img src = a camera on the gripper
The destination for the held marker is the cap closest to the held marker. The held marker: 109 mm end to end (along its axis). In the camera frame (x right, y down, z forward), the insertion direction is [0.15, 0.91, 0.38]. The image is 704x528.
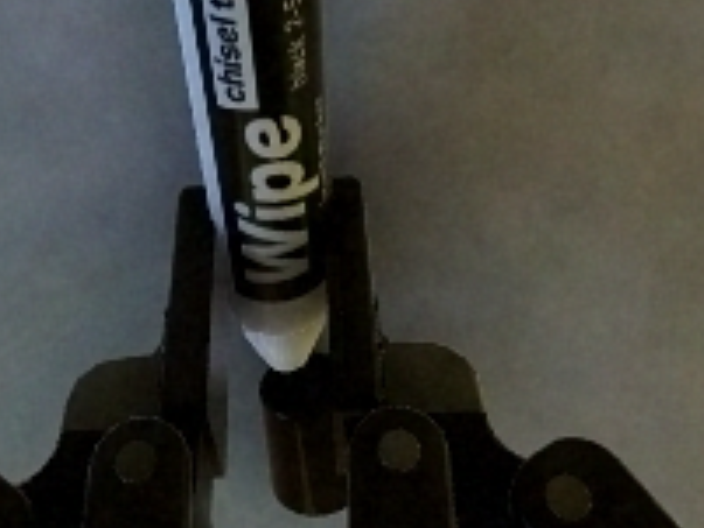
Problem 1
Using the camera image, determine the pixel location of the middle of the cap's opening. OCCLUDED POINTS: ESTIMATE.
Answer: (302, 382)

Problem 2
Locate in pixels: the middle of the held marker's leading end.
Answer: (286, 351)

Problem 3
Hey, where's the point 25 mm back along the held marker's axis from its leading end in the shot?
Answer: (276, 260)

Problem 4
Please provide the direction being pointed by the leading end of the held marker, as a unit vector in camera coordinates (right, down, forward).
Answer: [0.05, 0.80, 0.60]

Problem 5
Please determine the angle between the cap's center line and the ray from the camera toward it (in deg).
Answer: 47.0

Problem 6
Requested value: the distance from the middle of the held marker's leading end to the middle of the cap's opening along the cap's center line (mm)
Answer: 8

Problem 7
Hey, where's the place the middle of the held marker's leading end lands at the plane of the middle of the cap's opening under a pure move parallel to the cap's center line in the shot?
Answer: (293, 383)

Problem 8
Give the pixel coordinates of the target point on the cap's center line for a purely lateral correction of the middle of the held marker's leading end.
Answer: (296, 350)

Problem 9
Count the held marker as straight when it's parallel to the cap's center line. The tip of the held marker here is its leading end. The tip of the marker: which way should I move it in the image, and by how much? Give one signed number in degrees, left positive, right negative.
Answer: -3.4°

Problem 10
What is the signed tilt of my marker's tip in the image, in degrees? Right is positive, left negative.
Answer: -3.4°

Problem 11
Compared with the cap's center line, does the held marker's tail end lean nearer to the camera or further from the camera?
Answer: nearer

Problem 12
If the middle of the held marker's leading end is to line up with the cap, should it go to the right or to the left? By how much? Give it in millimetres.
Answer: 2 mm right
